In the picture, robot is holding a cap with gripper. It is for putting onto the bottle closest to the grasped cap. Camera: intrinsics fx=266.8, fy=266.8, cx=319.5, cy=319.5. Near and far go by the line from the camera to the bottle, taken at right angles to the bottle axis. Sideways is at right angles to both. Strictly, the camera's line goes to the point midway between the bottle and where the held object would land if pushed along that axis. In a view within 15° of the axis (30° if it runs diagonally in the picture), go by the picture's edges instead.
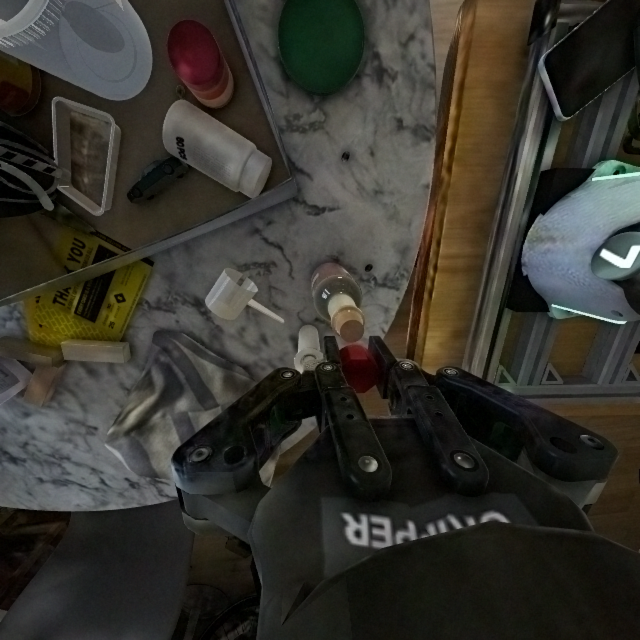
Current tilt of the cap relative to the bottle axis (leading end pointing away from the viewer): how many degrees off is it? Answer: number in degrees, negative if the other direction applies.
-5
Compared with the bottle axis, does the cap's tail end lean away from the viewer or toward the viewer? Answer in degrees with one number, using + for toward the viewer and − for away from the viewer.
-5
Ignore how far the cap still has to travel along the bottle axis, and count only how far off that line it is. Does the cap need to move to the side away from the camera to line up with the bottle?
No
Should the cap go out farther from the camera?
No
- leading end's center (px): [353, 361]
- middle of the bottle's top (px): [352, 331]
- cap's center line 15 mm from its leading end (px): [357, 377]
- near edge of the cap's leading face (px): [346, 345]
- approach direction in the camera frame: [-0.06, -0.34, 0.94]
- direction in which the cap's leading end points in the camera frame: [-0.06, -0.42, 0.91]
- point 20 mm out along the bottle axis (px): [357, 343]
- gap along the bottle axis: 0.0344 m
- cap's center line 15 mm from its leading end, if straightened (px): [357, 375]
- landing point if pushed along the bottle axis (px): [344, 338]
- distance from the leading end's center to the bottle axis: 0.0075 m
